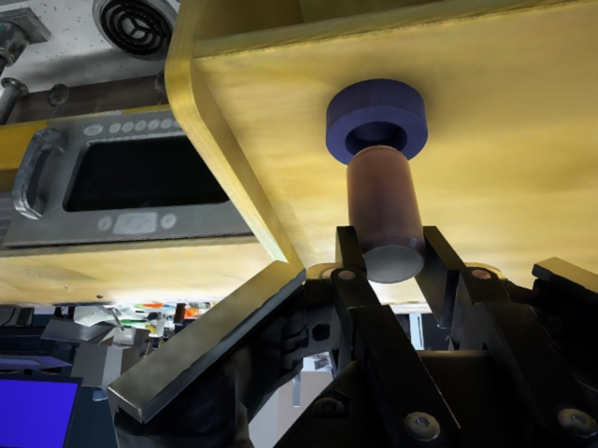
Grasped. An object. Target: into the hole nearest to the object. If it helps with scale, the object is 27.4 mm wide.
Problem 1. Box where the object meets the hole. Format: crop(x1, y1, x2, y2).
crop(230, 70, 520, 360)
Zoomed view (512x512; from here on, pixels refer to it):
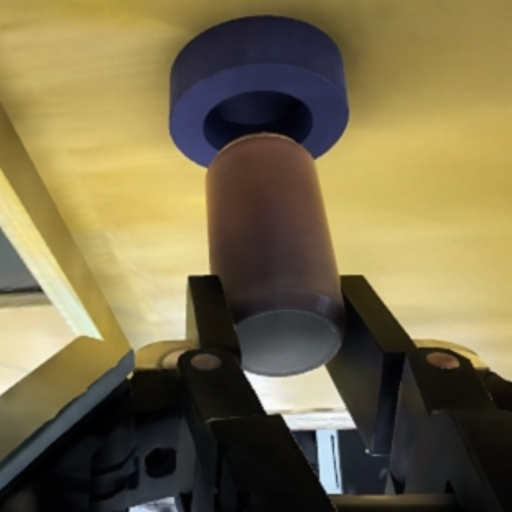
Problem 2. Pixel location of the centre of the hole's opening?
(257, 126)
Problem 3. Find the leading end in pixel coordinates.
(259, 170)
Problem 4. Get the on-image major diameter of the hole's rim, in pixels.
111 px
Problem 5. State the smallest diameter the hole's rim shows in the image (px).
67 px
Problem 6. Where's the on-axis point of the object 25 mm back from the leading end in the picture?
(268, 241)
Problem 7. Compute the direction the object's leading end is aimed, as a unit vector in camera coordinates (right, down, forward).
[0.04, -0.74, 0.67]
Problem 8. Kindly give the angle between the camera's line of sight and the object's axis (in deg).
41°
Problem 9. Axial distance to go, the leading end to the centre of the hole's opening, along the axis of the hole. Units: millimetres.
15.9 mm
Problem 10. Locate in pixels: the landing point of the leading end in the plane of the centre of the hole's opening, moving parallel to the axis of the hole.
(256, 119)
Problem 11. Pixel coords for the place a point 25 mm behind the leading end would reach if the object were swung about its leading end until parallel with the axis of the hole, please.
(263, 258)
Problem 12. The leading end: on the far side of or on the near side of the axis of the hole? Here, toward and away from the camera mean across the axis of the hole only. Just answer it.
near side
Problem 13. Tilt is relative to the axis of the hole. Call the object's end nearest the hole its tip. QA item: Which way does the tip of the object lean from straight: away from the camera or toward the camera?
The tip leans 15° away from the camera.
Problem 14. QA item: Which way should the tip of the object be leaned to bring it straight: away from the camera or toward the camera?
The tip should be leaned 15° toward the camera.
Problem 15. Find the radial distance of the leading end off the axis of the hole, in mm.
3.0 mm
